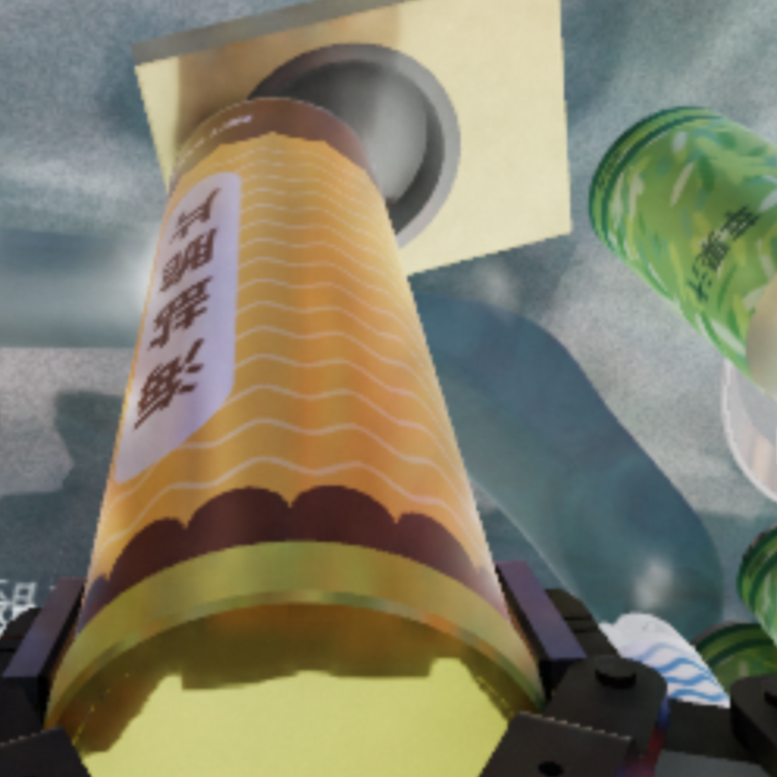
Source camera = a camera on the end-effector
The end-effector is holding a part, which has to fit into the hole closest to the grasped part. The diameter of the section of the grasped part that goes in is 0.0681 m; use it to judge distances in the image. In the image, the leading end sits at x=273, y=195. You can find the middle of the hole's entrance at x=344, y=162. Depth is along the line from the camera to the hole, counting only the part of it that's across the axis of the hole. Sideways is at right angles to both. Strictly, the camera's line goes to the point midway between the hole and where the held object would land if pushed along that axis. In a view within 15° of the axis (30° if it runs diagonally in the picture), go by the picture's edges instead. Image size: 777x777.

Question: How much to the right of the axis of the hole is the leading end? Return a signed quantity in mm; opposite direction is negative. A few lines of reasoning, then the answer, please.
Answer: Leading end at x=273, y=195, hole at x=344, y=162
Gap along the axis ≈ 9.9 mm
Pushed straight in, it lands at x=267, y=183
Its miss has a component of 77.0 px to the left
Scale that way ≈ 2.99 px/mm
Offset = 77.0 / 2.99 = 25.8 mm
So: -25.8

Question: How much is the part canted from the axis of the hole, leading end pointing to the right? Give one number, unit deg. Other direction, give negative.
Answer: 8

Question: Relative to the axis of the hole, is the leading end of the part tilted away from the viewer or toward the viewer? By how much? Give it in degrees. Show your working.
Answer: Leading end at x=273, y=195
50 mm back along its center line: x=276, y=268
If it were straight, that would be at x=307, y=270
The difference has a component of 15.4 px toward the viewer
At about 3.09 px/mm, that's 15.4 / 3.09 = 5.0 mm
Its tail end leans asin(5.0 / 50) = 6° that way, so its leading end points away from the viewer
So: 6° away
